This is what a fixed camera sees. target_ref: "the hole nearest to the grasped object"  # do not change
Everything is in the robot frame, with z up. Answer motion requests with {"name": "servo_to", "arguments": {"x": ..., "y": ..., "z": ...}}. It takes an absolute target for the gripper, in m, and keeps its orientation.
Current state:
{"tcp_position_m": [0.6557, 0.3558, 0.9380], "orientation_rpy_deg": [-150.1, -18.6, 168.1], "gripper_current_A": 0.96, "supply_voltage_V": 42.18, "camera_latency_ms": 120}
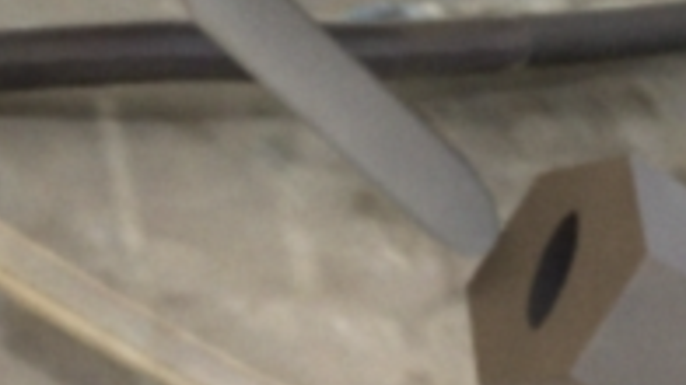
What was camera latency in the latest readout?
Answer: 120 ms
